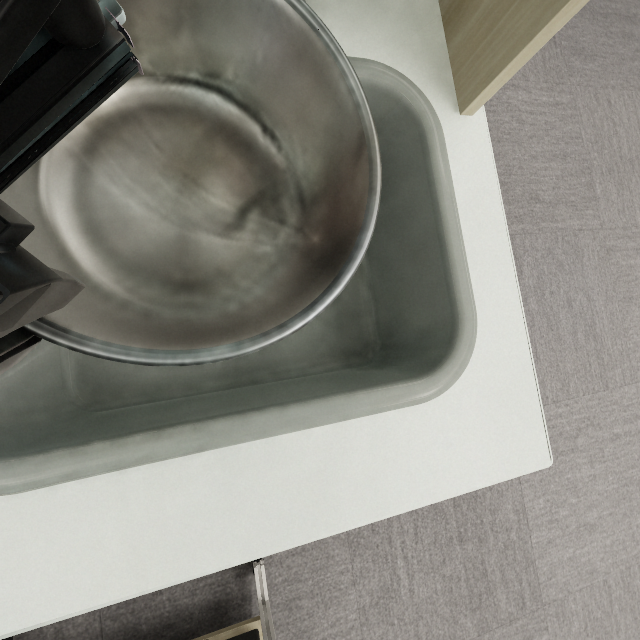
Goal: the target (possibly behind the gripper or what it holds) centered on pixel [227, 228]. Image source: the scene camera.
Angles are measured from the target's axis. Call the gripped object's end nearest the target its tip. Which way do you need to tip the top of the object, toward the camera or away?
away
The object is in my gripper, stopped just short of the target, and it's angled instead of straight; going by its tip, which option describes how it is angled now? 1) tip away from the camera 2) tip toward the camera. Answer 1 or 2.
1
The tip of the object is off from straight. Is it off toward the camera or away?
away
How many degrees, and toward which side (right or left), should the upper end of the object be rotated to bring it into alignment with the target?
4° to the left
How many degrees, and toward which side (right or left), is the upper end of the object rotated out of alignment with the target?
4° to the right
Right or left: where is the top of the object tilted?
right
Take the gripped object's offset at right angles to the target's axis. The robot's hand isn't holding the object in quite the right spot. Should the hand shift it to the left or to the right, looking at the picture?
It should shift it to the right.
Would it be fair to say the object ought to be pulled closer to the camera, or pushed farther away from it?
pulled
